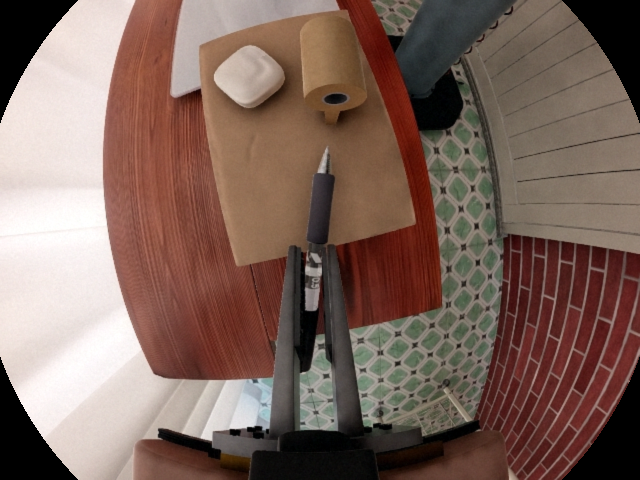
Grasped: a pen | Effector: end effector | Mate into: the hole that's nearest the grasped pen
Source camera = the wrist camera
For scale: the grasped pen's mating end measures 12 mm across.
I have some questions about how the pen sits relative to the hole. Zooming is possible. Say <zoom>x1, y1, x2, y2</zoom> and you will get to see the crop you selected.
<zoom>250, 70, 410, 230</zoom>
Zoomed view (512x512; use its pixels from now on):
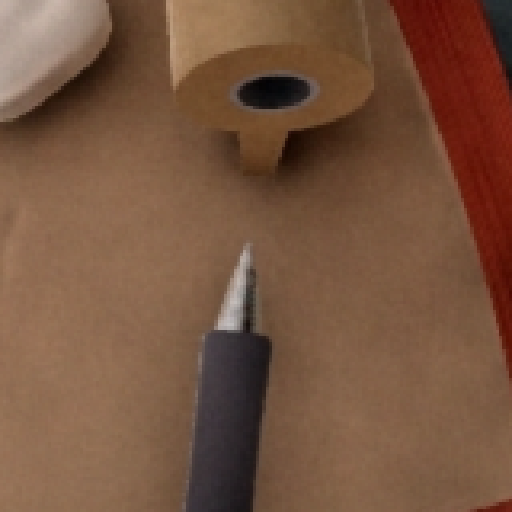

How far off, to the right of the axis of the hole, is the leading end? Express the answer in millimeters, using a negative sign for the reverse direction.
-7

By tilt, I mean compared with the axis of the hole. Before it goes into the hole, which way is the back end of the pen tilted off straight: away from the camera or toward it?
The back end is tilted 3° away from the camera.

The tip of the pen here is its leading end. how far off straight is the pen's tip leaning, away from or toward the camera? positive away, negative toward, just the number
-3°

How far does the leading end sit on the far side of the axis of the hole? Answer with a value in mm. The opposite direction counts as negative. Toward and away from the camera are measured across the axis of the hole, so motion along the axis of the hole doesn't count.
-2

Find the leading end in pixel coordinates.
(248, 242)

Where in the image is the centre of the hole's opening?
(274, 92)

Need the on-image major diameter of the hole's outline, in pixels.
74 px

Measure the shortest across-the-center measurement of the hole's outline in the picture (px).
33 px

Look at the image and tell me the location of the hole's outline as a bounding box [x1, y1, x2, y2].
[237, 75, 311, 108]

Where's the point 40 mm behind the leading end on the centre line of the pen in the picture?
(222, 475)

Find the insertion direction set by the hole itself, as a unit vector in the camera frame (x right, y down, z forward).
[-0.07, -0.99, -0.11]

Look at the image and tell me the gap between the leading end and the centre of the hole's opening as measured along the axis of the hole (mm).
29 mm

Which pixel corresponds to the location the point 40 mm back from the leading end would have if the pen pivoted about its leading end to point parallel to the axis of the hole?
(266, 476)

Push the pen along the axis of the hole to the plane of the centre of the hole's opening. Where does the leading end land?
(235, 92)
